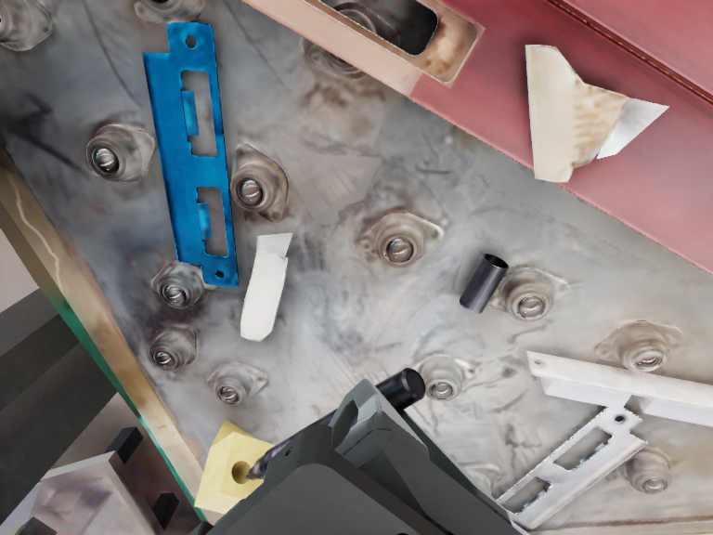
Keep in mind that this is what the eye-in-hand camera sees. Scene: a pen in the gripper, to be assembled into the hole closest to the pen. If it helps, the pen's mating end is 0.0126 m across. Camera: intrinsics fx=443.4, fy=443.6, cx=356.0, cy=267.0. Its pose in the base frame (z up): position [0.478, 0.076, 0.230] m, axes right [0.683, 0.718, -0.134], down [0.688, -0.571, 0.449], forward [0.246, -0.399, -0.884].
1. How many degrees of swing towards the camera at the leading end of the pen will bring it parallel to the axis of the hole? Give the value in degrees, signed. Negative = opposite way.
-3
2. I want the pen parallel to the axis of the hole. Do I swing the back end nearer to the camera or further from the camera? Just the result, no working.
Nearer
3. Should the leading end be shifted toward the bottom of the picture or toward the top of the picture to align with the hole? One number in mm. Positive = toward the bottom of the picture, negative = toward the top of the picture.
-4.3
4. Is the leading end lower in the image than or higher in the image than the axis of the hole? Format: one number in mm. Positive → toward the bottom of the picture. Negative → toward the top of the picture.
4.3
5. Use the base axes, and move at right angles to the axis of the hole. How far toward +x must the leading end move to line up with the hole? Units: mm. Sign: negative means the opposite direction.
-0.2
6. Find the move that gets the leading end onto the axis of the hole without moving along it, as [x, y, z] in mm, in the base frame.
[-0.2, 1.4, -7.2]
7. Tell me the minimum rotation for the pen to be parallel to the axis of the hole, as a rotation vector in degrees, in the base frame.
[3, 0, 1]
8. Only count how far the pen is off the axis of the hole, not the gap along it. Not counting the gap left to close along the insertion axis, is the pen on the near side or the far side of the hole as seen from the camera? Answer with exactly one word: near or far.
near
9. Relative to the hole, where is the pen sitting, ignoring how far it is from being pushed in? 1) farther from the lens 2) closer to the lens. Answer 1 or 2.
2
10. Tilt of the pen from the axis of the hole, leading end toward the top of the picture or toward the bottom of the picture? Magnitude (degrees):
Down, 1 deg
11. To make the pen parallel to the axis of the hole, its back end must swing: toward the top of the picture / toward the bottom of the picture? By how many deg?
Down, 1 deg
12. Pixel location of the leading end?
(247, 477)
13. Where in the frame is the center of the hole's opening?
(241, 472)
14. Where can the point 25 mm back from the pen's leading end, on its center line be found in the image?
(269, 464)
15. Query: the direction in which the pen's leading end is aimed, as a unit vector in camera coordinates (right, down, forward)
[-0.64, 0.54, 0.54]
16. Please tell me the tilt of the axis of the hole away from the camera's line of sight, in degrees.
29 deg
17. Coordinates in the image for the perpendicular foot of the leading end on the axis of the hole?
(252, 466)
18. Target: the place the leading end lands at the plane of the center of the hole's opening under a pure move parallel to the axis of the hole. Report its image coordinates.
(236, 483)
